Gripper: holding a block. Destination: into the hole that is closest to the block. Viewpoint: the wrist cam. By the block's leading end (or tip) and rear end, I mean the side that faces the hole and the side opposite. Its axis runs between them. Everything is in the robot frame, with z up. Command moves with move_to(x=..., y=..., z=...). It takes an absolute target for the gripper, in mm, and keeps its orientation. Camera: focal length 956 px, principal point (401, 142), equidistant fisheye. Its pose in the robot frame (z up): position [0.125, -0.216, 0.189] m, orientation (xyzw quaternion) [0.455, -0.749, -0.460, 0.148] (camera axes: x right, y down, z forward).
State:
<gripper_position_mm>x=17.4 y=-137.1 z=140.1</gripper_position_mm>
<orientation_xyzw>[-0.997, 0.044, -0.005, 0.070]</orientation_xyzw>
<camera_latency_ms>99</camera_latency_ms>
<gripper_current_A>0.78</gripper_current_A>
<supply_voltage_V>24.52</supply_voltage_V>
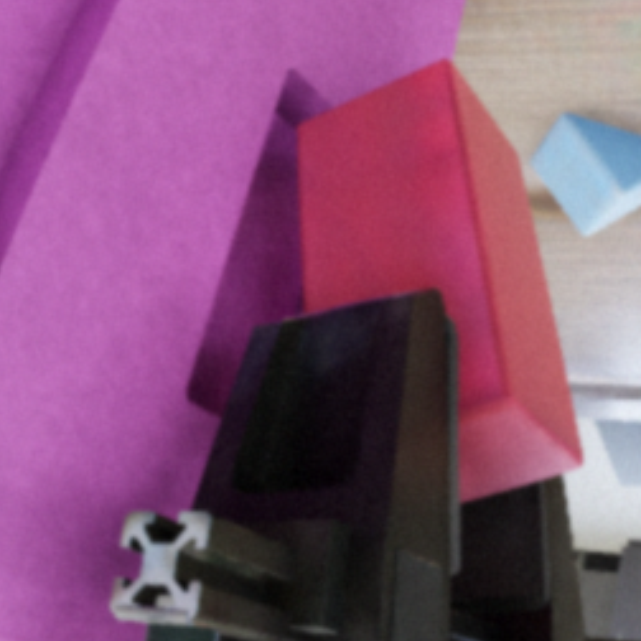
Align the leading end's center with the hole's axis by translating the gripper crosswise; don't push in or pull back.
move_to(x=20.8, y=-137.1, z=130.9)

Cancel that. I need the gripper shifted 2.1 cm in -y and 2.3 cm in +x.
move_to(x=40.4, y=-158.1, z=140.1)
